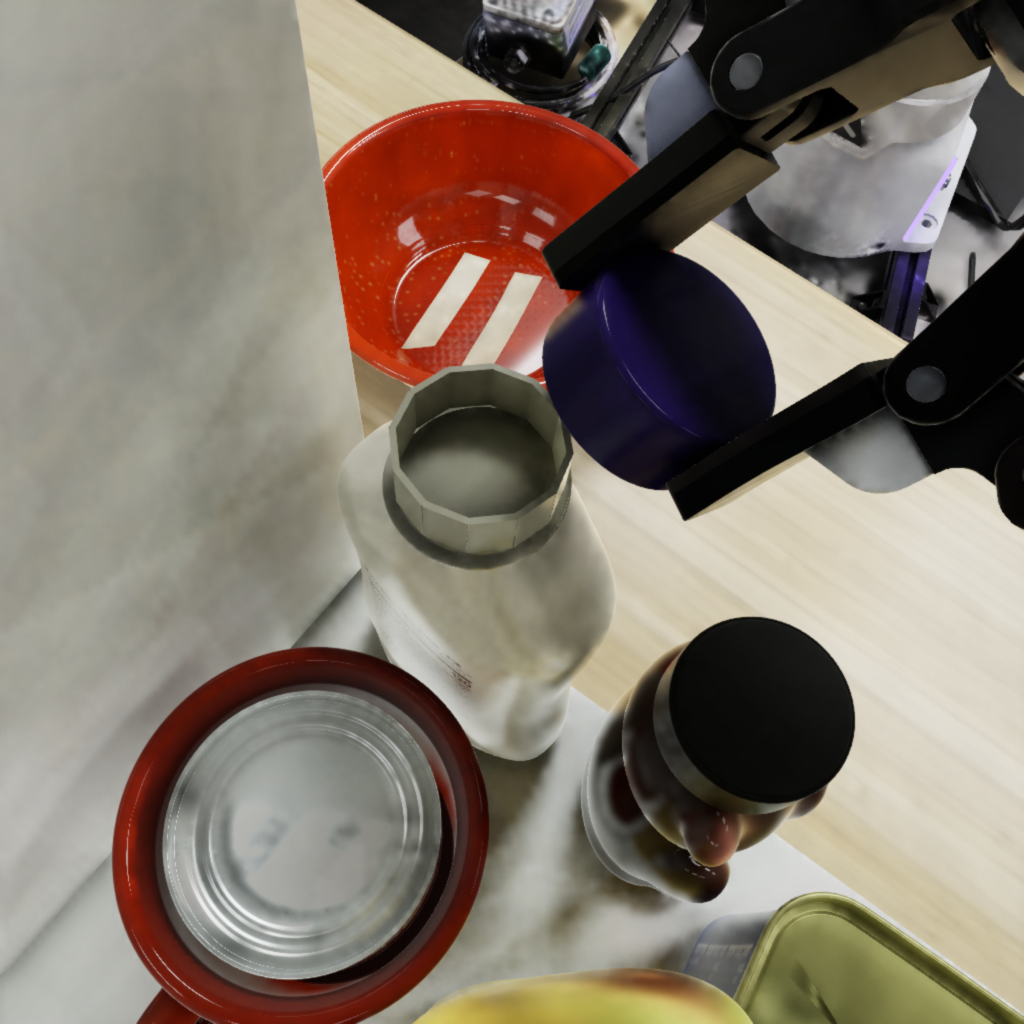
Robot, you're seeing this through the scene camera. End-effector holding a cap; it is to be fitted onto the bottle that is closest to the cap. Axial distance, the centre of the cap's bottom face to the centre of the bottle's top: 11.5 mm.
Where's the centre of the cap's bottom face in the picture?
x=633, y=391

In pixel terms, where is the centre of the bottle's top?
x=481, y=440

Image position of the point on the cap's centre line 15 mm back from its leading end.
x=684, y=350

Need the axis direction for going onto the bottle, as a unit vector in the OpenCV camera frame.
[-0.06, 0.42, 0.91]

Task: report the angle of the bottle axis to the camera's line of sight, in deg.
29 degrees

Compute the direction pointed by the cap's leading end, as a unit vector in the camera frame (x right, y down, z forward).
[-0.51, 0.38, 0.77]

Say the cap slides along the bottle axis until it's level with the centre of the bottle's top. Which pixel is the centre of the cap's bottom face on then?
x=622, y=422

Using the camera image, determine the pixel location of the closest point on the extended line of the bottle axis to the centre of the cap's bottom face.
x=483, y=409

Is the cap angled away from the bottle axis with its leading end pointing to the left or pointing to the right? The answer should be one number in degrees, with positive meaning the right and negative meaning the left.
-26

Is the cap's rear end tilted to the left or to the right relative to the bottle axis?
right

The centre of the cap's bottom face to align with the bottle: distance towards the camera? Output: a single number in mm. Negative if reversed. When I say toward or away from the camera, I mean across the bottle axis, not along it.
10

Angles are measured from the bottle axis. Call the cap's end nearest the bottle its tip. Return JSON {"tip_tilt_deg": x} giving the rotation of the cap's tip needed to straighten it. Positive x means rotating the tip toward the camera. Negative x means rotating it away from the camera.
{"tip_tilt_deg": -7}

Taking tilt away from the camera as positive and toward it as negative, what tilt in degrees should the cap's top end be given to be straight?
-7°
